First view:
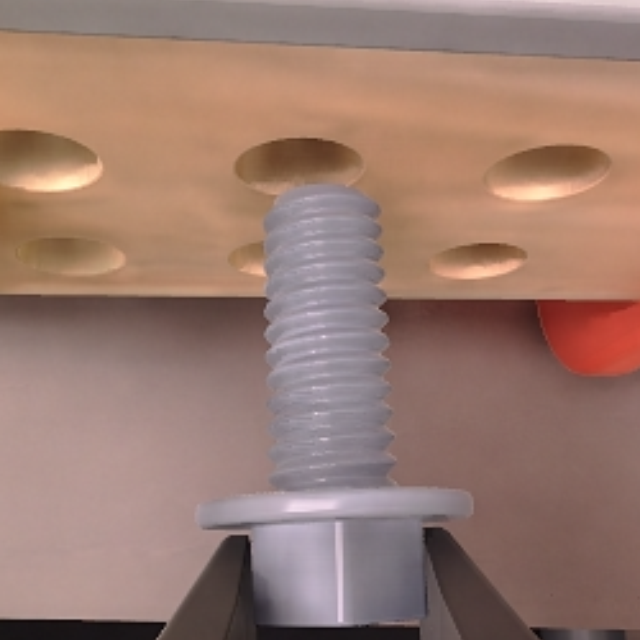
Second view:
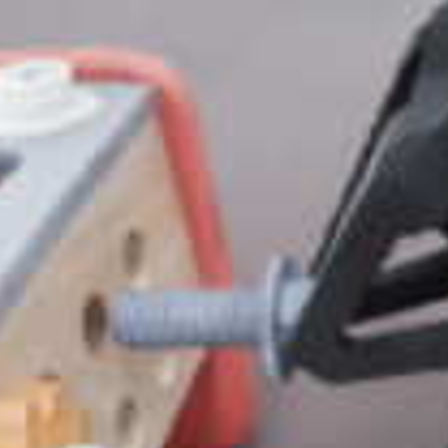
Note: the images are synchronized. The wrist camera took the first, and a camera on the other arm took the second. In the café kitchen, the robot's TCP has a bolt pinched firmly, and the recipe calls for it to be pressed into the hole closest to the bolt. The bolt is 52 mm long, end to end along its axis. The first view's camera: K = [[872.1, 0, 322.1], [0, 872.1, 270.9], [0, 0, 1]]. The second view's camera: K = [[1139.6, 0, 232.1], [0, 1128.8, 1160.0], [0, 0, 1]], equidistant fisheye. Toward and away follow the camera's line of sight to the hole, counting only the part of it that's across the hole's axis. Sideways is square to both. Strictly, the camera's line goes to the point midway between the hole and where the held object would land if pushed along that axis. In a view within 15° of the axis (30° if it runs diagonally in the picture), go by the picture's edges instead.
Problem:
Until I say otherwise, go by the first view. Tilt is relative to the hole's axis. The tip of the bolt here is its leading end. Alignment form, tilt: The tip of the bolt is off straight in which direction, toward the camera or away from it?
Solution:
The tip is off straight by 2° toward the camera.
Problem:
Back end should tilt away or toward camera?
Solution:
toward
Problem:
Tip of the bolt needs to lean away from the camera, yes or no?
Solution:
Yes
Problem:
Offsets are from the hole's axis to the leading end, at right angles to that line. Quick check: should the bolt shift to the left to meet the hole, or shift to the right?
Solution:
It should shift to the left.
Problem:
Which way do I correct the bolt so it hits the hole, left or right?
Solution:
left
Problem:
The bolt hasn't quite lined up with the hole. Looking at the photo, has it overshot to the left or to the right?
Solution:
It has overshot to the right.
